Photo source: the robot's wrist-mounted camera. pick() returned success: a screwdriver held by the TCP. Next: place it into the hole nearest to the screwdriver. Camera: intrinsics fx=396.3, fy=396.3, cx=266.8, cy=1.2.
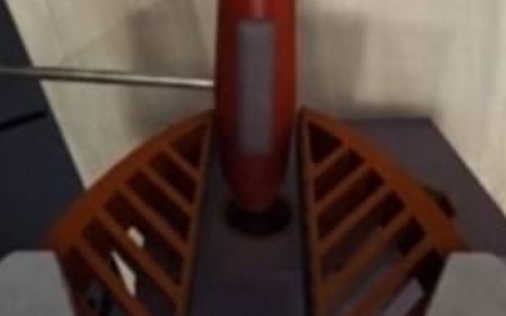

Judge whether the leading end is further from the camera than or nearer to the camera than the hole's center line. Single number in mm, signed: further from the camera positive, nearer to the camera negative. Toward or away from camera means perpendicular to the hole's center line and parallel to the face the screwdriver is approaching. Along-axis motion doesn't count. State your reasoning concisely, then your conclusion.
Leading end at (254, 202), hole at (258, 213)
Gap along the axis ≈ 14.0 mm
Pushed straight in, it lands at (253, 234)
Its miss has a component of 21.5 px nearer to the camera
Scale that way ≈ 2.47 px/mm
Offset = 21.5 / 2.47 = 8.7 mm
Final answer: -8.7
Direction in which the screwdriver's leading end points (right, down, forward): [-0.02, 0.95, 0.32]
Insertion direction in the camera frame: [-0.04, 0.94, 0.34]
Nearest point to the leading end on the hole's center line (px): (259, 182)
